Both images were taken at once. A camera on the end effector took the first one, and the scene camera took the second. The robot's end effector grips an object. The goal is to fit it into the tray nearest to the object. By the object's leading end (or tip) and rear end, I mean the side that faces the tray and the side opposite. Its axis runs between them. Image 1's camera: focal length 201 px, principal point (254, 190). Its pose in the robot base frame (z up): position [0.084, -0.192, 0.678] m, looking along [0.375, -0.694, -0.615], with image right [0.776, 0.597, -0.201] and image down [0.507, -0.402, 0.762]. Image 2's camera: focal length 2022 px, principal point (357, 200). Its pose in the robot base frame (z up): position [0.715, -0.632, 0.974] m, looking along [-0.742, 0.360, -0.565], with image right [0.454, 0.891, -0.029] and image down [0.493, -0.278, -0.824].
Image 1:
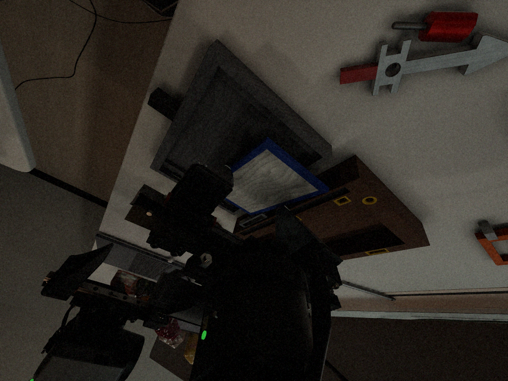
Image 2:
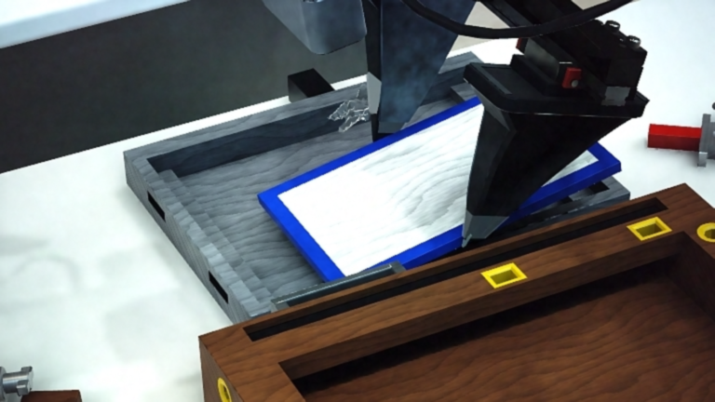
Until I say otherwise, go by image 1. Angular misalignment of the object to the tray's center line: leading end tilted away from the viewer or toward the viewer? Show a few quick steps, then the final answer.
If it were straight, the object would be seen about 50° from end-on
It's seen about 58° from end-on
Its rear end leans 58 - 50 = 8° away from the viewer, so its leading end points toward the viewer
Final answer: Toward

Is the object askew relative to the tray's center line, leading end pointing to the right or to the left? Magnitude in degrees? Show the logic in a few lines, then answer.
Leading end at (258, 185)
10 mm back along its center line: (255, 193)
If it were straight, that would be at (256, 193)
The difference has a component of 0.7 px to the left
At about 1.0 px/mm, that's 0.7 / 1.0 = 0.7 mm
Its rear end leans asin(0.7 / 10) = 4° that way, so its leading end points to the right
Final answer: Right, 4°

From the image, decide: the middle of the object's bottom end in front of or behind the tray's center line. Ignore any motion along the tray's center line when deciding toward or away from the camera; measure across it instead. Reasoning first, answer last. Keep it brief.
Image 1: leading end at (258, 185), tray at (228, 164)
Image 2: leading end at (437, 188), tray at (374, 173)
Let g be the gap along the axis, d the offset away from image 1's camera, and s the offset to the right in image 1
s ≈ 35.3 mm
In image 1 it looks 7.9 mm out along the axis: 0.74 g + 0.67 d - 0.08 s = 7.9
In image 2 it looks -6.1 mm out along the axis: 0.83 g - 0.42 d - 0.36 s = -6.1
Solving: g = 10.3 mm, d = 4.6 mm
Final answer: Behind

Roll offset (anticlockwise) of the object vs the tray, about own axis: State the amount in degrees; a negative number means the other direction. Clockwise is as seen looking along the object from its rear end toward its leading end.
-1

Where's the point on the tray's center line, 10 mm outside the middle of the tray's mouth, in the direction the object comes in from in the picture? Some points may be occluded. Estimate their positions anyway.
(225, 171)

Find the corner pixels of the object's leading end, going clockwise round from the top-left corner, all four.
(206, 184), (267, 135), (329, 187), (252, 212)

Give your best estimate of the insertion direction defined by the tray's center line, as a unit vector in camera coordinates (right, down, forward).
[0.20, -0.76, 0.62]

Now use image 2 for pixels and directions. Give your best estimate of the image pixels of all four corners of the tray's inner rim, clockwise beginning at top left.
(144, 158), (470, 63), (611, 189), (259, 304)

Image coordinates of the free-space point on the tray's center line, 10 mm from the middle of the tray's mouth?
(373, 152)

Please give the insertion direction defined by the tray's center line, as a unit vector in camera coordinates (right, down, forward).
[0.03, 0.82, 0.57]

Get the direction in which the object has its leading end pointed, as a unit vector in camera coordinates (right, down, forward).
[0.17, 0.77, 0.61]

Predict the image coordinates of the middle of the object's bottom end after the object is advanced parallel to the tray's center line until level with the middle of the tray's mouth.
(438, 210)

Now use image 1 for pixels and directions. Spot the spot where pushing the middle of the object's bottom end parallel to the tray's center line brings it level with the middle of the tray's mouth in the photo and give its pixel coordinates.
(259, 178)

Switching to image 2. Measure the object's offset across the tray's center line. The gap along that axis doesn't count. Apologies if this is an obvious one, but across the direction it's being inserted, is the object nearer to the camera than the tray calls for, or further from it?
nearer

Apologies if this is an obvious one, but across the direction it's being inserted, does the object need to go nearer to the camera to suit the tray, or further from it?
further

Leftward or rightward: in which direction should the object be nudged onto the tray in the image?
Leftward
